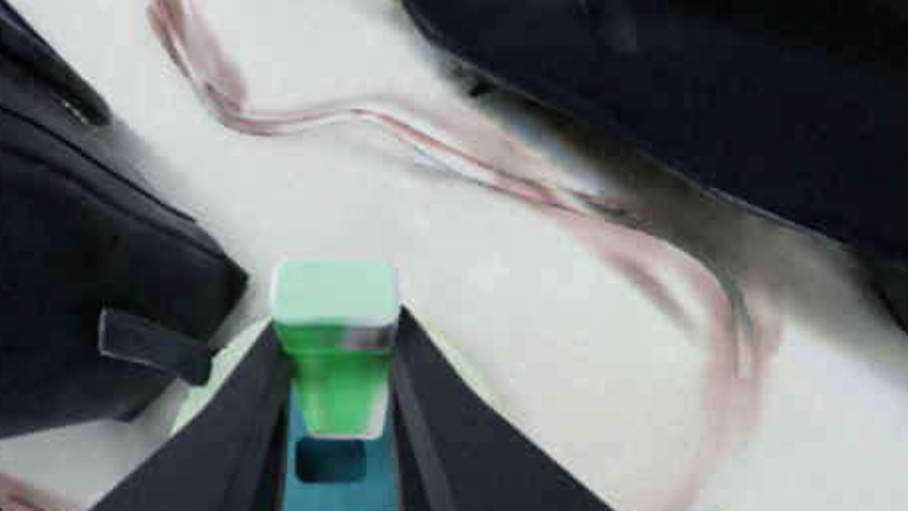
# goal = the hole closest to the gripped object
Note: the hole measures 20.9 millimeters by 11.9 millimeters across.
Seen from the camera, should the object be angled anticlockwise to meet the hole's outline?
Yes

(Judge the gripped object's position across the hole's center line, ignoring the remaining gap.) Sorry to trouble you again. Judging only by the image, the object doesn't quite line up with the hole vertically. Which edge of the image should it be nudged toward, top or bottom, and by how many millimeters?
Bottom, 7 mm

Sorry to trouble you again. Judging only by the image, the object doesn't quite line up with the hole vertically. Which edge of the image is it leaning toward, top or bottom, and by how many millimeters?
Top, 7 mm

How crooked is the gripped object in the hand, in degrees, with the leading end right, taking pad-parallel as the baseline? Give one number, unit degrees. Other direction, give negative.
+1.1

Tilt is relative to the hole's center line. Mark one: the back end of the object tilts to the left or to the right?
left

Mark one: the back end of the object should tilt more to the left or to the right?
right

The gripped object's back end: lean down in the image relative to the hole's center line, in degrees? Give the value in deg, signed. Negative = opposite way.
+0.7

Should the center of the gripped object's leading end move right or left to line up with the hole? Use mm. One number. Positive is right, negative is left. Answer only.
0

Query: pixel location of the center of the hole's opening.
(331, 459)

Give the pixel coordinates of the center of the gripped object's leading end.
(345, 417)

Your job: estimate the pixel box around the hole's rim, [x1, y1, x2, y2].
[294, 436, 367, 483]

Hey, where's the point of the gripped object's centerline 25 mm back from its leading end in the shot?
(343, 393)

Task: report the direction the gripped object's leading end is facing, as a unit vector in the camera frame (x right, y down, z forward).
[0.01, 0.58, 0.82]

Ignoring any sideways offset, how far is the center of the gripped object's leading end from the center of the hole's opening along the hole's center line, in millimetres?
Hard to tell from nearly end-on: roughly 18 to 38 mm. A side view would settle it.

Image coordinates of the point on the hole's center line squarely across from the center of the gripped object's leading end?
(346, 446)

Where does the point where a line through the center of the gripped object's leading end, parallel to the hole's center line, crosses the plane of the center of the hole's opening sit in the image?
(330, 432)
